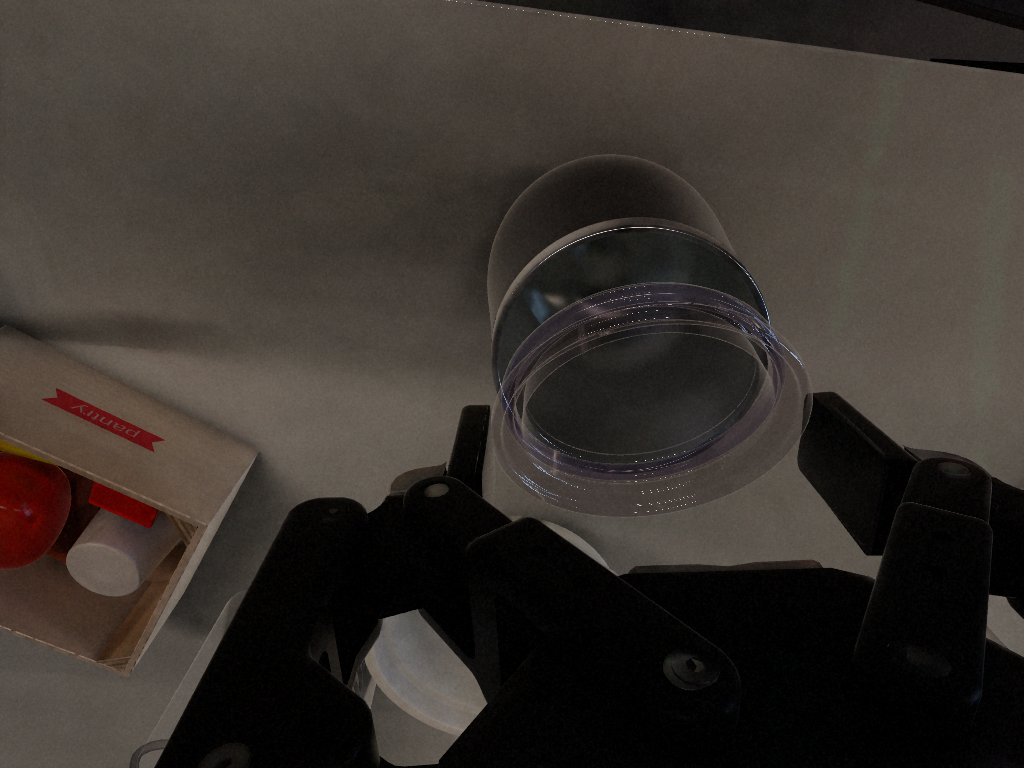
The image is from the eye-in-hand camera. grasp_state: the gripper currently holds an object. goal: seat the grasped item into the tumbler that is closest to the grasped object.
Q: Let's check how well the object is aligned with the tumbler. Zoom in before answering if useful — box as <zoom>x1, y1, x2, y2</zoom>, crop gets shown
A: <zoom>420, 70, 850, 500</zoom>
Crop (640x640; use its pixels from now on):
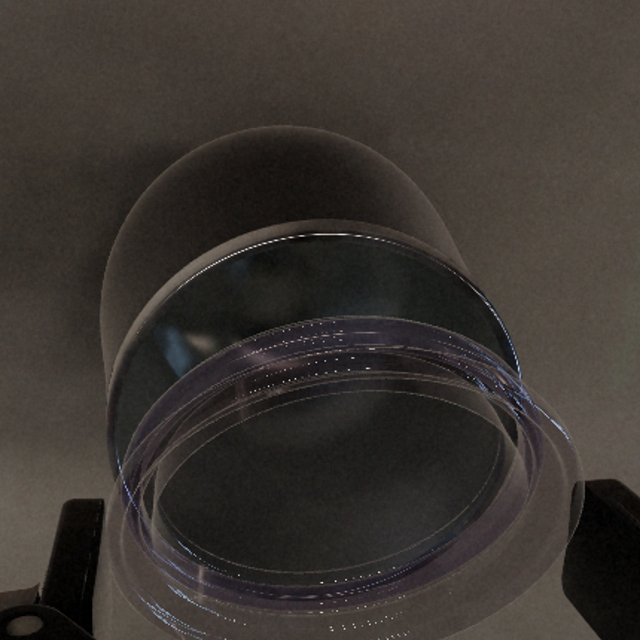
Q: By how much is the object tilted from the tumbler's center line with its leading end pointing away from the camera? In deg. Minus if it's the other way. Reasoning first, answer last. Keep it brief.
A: If it were straight, the object would be seen about 30° from end-on
It's seen about 49° from end-on
Its rear end leans 49 - 30 = 19° away from the camera, so its leading end points towards the camera
Final answer: -19
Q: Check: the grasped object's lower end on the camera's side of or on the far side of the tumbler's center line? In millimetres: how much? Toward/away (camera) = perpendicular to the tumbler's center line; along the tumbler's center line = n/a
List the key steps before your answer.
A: Leading end at (323,468), tumbler at (312,436)
Gap along the axis ≈ 12.4 mm
Pushed straight in, it lands at (314,436)
Its miss has a component of 1.2 px away from the camera
Scale that way ≈ 4.64 px/mm
Offset = 1.2 / 4.64 = 0.3 mm
Final answer: Far side, 0.3 mm
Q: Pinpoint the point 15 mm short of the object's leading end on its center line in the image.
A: (337,534)
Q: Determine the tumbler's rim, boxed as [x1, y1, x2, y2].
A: [115, 241, 513, 595]
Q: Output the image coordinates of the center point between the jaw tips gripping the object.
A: (324,514)
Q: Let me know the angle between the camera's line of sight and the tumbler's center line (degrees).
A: 28 degrees
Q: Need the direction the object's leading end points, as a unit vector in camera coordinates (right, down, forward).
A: [-0.02, -0.73, 0.68]
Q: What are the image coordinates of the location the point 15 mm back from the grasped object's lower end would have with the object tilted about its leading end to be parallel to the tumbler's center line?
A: (336,512)
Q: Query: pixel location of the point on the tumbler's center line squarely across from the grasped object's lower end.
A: (321,467)
